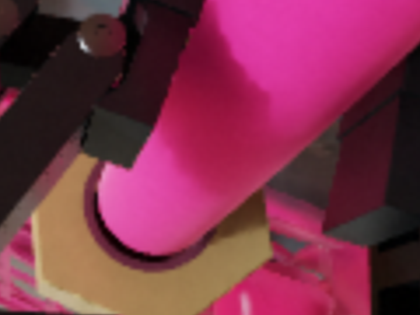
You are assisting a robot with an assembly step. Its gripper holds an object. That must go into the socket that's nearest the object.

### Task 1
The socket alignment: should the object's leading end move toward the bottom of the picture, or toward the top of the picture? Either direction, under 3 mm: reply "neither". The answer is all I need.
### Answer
neither

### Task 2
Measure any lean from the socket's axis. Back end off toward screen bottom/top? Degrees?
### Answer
Toward screen top, 4°

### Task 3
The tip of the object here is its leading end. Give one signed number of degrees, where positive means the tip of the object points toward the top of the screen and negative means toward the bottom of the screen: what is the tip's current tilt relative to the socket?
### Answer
-4
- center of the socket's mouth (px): (152, 203)
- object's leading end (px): (156, 197)
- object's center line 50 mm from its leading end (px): (212, 121)
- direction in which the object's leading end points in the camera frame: [-0.17, 0.49, 0.86]
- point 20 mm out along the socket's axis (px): (168, 186)

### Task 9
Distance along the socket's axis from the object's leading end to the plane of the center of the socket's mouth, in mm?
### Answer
Hard to tell from nearly end-on: about 0 to 7 mm. A side view would settle it.
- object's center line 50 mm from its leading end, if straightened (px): (208, 141)
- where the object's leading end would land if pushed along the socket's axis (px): (153, 200)
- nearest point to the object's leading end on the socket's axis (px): (156, 199)
